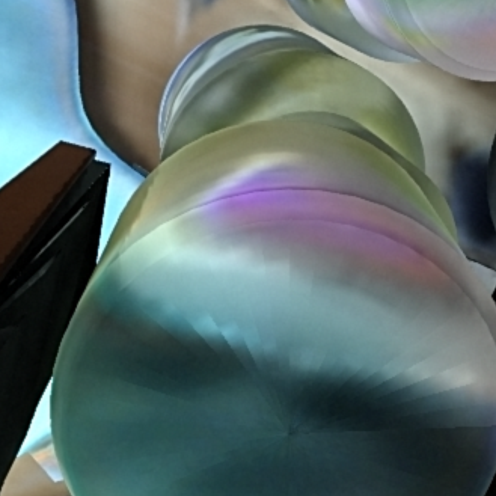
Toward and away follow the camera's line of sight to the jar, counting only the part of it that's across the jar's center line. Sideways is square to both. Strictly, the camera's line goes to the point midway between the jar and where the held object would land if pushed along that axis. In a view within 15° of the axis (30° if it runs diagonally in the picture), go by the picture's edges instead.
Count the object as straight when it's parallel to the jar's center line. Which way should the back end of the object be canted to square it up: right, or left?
It should be canted right.
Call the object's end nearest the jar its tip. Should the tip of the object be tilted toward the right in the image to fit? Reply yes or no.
no
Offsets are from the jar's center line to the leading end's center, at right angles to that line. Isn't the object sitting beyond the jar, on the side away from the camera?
No
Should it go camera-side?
No.
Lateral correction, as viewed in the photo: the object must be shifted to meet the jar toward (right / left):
Right
